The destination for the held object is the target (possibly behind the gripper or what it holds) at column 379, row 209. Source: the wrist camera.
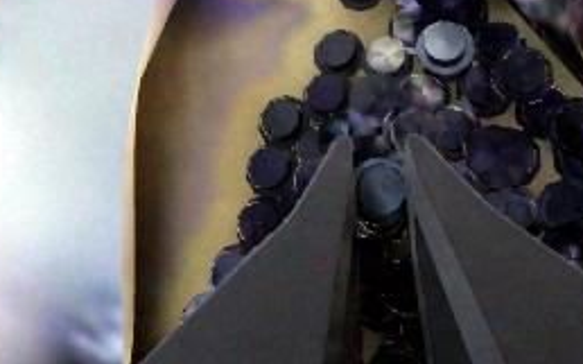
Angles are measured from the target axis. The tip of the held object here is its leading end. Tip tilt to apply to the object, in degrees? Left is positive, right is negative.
-9.0°

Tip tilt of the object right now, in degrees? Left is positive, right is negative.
+9.0°

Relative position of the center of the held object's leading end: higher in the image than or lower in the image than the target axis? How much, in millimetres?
higher, 3 mm

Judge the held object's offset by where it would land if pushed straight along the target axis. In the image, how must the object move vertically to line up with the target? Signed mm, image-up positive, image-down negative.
-3 mm

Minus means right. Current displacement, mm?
-1 mm

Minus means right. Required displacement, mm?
1 mm
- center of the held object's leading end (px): (380, 191)
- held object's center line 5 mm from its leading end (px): (381, 189)
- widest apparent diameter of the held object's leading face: 69 px
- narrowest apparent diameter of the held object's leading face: 64 px
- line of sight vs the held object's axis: 4.9°
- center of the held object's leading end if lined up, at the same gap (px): (375, 205)
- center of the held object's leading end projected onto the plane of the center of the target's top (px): (383, 196)
